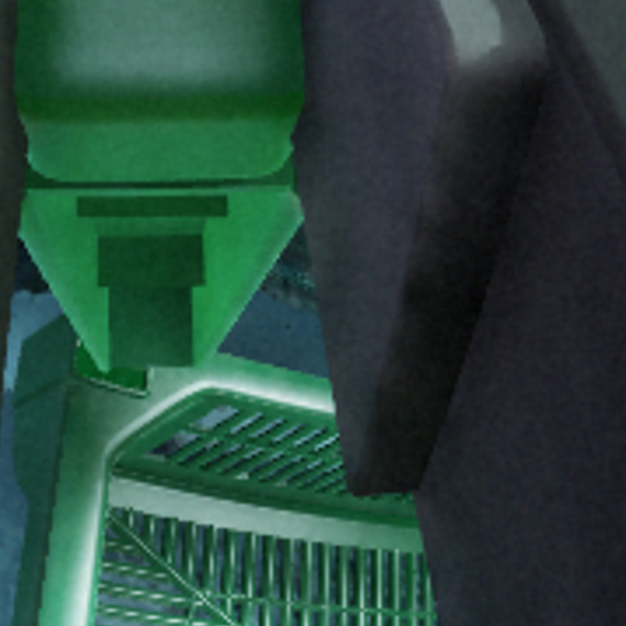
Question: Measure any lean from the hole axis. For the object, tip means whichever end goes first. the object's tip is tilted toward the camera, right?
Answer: no
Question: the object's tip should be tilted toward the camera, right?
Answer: yes
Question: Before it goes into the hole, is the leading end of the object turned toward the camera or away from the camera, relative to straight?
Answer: away
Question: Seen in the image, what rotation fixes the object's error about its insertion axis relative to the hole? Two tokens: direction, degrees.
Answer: clockwise 11
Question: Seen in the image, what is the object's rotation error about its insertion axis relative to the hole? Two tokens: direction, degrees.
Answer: anticlockwise 11
